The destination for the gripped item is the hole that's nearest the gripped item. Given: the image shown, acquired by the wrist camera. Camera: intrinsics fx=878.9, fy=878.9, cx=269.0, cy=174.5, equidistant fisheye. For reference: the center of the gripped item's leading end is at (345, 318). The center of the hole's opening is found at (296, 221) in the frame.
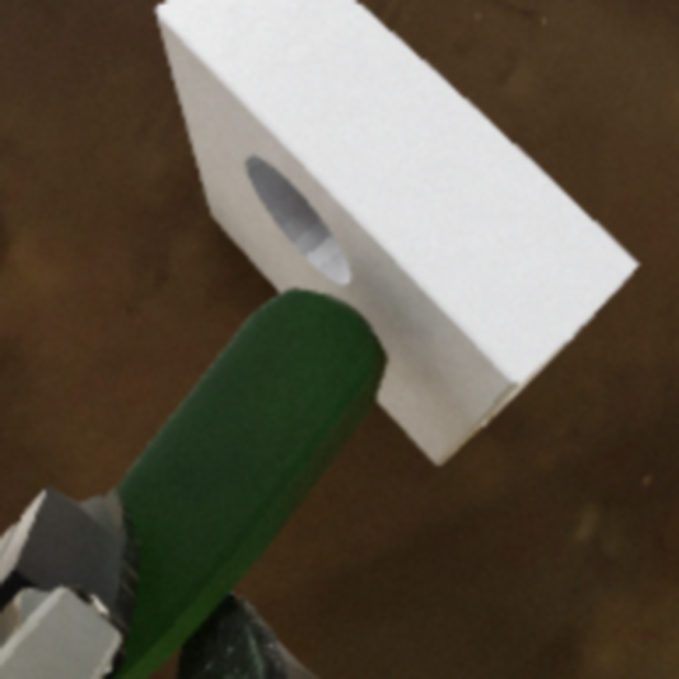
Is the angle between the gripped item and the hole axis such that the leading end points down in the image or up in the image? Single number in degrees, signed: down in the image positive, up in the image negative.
-11
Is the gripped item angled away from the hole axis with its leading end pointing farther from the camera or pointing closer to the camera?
farther
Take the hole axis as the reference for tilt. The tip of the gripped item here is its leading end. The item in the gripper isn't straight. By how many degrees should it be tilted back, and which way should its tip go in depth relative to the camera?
11°, tip toward the camera
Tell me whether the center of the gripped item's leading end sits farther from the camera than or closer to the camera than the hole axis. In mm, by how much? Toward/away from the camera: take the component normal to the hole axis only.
Hard to tell from this view: probably between 15.0 mm closer and 4.0 mm closer. I'd look again from closer, or from another side.
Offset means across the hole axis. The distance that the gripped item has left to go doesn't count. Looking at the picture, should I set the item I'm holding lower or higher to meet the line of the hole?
higher
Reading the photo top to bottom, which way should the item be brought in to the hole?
Toward the top
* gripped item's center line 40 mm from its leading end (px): (194, 508)
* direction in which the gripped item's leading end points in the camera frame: [0.60, -0.67, 0.44]
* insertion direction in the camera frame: [0.77, -0.59, 0.25]
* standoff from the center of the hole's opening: 5.5 mm
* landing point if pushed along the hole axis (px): (369, 297)
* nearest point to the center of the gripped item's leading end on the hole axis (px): (272, 240)
